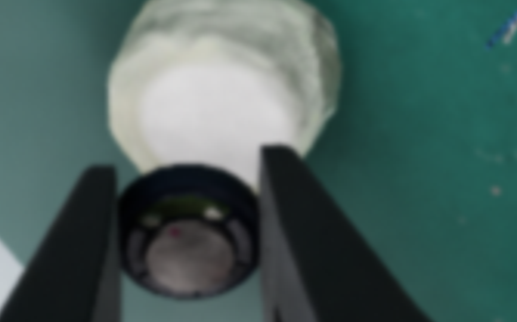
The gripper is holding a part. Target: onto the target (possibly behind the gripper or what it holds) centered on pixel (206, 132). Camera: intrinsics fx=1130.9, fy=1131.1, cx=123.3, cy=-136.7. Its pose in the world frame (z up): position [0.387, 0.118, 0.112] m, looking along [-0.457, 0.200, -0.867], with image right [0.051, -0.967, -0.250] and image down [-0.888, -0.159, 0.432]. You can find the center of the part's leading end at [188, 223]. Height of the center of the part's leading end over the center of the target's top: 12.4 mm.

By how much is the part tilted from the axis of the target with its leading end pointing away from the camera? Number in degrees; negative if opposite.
3
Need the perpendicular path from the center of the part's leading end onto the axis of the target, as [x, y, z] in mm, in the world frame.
[1.7, 0.6, 0.0]
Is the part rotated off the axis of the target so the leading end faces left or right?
Left
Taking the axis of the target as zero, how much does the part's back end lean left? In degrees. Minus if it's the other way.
-13
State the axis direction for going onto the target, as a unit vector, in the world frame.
[0.00, 0.00, -1.00]
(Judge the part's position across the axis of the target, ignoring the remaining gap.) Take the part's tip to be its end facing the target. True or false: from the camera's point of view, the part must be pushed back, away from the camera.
False
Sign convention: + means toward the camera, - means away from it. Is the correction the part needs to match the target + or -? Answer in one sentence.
The correction is +.
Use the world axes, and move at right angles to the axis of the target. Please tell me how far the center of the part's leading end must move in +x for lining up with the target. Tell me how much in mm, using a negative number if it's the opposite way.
1.7
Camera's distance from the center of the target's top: 13.0 cm
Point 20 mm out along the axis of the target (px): [168, 264]
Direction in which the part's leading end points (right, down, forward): [0.02, -0.44, 0.90]
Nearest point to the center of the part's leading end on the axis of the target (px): [184, 209]
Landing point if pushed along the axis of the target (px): [210, 145]
